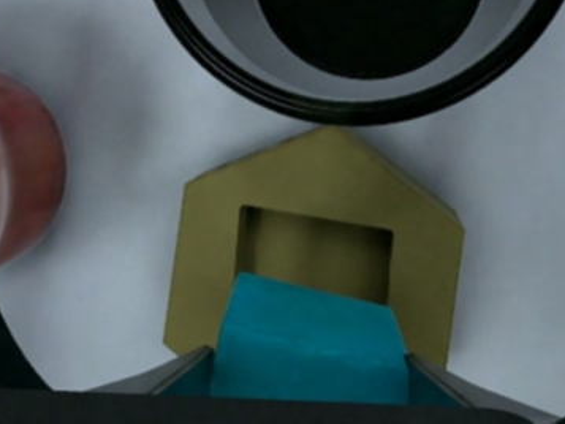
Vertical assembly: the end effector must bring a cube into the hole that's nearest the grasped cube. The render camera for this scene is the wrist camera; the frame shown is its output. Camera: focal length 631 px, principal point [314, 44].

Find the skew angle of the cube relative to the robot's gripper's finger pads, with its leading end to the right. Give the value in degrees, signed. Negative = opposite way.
-2

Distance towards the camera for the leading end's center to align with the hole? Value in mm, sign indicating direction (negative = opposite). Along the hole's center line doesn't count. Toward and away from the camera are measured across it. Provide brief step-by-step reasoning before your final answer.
Leading end at [302, 359], hole at [309, 288]
Gap along the axis ≈ 20.1 mm
Pushed straight in, it lands at [310, 329]
Its miss has a component of 38.0 px further from the camera
Scale that way ≈ 3.24 px/mm
Offset = 38.0 / 3.24 = 11.7 mm
Answer: 11.7

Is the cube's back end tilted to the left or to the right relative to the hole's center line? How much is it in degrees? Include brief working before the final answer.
Leading end at [302, 359]
20 mm back along its center line: [303, 396]
If it were straight, that would be at [291, 398]
The difference has a component of 11.3 px to the right
At about 4.14 px/mm, that's 11.3 / 4.14 = 2.7 mm
Its back end leans asin(2.7 / 20) = 8° that way, so its leading end points to the left
Answer: right, 8°

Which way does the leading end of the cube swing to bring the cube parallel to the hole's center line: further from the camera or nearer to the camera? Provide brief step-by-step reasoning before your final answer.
Leading end at [302, 359]
20 mm back along its center line: [303, 396]
If it were straight, that would be at [291, 398]
The difference has a component of 5.3 px nearer to the camera
At about 4.08 px/mm, that's 5.3 / 4.08 = 1.3 mm
Its back end leans asin(1.3 / 20) = 4° that way, so its leading end points further from the camera
Answer: nearer

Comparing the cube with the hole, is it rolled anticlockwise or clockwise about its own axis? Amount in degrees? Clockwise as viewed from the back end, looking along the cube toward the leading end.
clockwise, 6°

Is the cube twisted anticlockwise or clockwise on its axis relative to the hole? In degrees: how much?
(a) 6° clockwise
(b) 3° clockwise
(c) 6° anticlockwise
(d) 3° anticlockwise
a

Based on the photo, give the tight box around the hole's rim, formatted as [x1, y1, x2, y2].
[221, 204, 400, 375]

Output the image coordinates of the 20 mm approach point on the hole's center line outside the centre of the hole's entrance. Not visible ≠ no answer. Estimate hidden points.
[301, 314]
